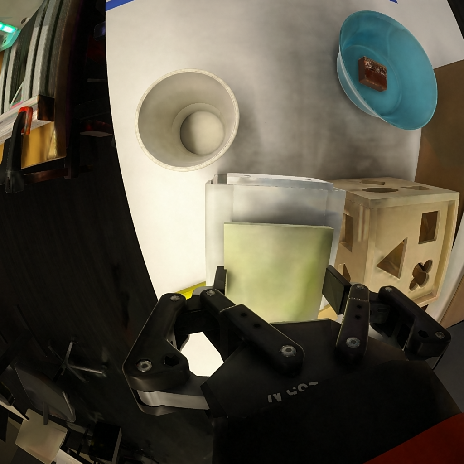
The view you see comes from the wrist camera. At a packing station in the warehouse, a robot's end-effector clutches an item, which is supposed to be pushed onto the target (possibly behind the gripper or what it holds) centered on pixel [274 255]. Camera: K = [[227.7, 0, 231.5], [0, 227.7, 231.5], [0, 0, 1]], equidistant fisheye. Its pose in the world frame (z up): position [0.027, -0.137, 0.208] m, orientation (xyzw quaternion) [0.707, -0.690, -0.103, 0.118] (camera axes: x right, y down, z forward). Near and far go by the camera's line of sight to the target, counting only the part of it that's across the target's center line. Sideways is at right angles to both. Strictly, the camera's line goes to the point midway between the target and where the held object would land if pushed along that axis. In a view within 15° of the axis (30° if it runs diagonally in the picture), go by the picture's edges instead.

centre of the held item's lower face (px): x=275, y=274
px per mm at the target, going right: 1.3
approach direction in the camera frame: [-0.02, -0.31, 0.95]
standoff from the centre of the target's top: 0.016 m
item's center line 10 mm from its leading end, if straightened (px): x=277, y=281
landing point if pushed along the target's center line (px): x=271, y=265
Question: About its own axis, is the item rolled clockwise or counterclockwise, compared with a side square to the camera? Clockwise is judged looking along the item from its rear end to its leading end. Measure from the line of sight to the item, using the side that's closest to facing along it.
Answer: clockwise
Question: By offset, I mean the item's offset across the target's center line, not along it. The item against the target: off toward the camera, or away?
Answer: away
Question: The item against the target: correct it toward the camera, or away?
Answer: toward the camera
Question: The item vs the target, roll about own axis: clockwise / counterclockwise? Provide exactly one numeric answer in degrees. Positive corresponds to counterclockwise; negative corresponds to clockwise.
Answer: 1.2
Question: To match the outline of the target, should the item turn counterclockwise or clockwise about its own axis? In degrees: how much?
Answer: 1.2° clockwise
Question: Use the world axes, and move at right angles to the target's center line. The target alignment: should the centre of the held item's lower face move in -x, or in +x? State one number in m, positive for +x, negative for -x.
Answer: 0.009
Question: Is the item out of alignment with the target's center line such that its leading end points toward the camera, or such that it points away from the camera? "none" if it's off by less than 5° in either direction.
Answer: none
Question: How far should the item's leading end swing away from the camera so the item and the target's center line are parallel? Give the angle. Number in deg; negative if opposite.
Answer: -1.6
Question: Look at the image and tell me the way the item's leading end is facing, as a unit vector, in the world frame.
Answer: [-0.02, -0.02, -1.00]
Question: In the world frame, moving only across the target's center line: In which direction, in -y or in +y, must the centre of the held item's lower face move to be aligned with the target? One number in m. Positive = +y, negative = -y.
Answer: -0.002
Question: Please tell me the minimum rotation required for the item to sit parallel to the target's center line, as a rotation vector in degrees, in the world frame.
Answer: [1, -1, 0]
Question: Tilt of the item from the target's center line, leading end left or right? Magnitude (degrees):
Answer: 0.2° right
